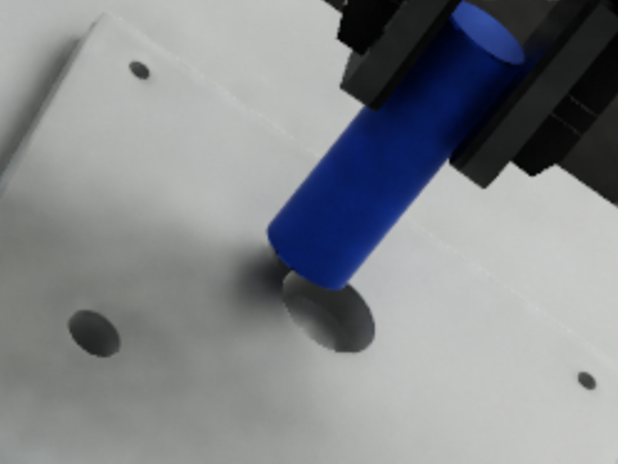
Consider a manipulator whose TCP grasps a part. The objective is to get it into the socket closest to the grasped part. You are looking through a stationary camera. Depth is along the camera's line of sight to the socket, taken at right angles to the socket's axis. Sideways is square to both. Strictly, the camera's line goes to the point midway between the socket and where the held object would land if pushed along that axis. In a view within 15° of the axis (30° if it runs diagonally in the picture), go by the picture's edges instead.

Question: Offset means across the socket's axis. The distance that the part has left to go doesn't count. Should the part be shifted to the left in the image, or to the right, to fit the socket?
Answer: It should be shifted to the right.

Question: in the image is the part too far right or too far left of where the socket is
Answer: too far left

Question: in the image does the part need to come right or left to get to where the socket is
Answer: right

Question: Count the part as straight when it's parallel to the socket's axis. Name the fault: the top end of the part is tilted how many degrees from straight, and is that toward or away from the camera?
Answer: 15 degrees away from the camera

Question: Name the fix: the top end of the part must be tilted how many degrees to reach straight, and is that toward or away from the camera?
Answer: 15 degrees toward the camera
